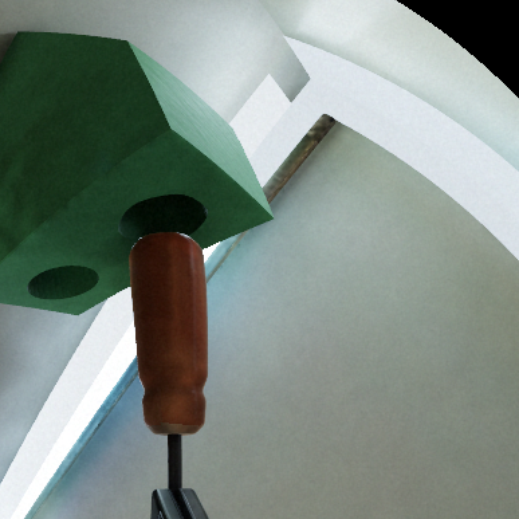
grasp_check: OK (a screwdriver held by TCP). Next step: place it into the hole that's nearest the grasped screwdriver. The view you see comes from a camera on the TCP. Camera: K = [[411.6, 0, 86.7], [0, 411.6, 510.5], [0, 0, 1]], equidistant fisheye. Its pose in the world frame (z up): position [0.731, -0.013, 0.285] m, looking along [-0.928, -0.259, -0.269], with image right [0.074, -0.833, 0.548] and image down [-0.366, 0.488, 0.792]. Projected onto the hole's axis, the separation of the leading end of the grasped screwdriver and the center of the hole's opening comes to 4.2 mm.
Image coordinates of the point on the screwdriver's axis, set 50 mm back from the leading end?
[172, 348]
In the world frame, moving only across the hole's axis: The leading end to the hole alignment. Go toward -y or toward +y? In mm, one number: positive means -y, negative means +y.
-7
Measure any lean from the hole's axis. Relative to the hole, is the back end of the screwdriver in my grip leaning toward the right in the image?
No
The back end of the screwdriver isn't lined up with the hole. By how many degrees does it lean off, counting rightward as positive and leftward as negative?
-9°
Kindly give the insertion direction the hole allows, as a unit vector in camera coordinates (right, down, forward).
[-0.17, -0.98, -0.07]
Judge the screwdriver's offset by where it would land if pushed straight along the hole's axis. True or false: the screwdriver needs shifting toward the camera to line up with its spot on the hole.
True
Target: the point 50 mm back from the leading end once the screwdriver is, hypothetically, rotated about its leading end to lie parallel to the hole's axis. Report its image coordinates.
[190, 347]
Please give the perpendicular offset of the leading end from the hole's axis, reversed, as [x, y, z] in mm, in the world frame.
[13.9, 7.2, 4.0]
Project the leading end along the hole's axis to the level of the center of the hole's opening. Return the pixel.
[163, 239]
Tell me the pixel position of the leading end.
[165, 247]
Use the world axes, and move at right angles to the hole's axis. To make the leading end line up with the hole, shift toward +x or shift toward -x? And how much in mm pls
+x, 14 mm
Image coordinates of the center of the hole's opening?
[163, 221]
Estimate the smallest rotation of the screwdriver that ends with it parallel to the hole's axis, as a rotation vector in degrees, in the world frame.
[8, 4, 2]
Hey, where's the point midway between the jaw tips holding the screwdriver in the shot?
[173, 509]
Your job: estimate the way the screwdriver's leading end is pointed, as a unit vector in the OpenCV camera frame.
[-0.01, -0.99, -0.11]
